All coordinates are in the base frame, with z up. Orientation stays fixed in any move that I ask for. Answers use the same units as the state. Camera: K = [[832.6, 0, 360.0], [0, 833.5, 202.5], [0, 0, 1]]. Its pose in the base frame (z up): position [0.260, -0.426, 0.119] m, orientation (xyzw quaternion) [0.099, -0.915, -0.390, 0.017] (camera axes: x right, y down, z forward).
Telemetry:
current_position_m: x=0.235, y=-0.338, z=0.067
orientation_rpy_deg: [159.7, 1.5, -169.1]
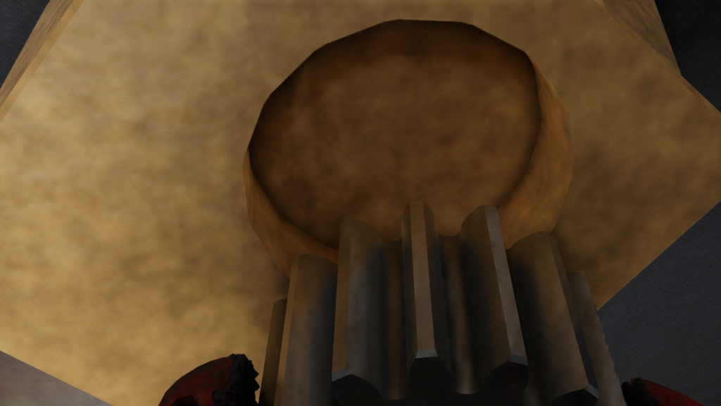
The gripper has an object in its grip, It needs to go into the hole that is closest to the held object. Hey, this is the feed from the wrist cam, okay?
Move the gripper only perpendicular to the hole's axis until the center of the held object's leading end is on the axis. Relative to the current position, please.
x=0.005, y=-0.016, z=-0.005
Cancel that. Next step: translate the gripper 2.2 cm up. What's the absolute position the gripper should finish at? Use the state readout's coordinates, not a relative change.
x=0.235, y=-0.338, z=0.089
